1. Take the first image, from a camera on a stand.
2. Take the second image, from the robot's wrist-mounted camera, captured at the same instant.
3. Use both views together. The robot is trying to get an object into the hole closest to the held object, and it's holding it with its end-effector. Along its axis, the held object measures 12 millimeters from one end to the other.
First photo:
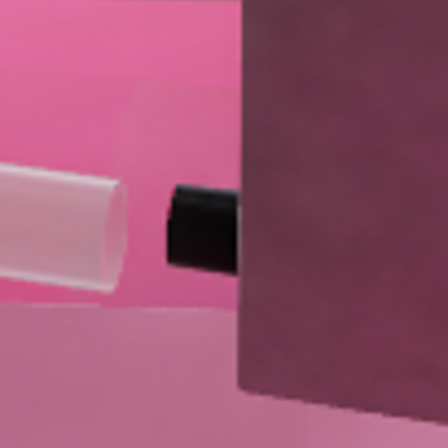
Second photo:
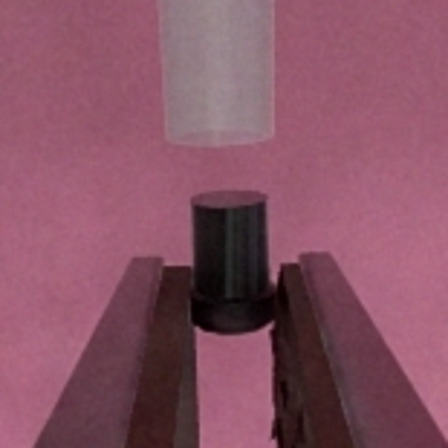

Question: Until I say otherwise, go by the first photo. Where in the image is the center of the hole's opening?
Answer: [115, 236]

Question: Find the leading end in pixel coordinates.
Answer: [174, 225]

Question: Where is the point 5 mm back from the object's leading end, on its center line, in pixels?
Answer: [232, 232]

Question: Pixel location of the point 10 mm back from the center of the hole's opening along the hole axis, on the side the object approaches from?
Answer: [230, 253]

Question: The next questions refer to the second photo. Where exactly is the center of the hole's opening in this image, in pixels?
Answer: [219, 136]

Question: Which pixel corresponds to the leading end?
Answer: [228, 198]

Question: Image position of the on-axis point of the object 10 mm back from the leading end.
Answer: [232, 303]

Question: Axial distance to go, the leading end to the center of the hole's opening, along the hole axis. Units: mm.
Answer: 5.0 mm

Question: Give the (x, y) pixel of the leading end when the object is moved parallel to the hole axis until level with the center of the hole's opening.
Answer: [227, 139]

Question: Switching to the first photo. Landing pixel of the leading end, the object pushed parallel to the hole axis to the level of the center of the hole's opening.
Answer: [116, 217]
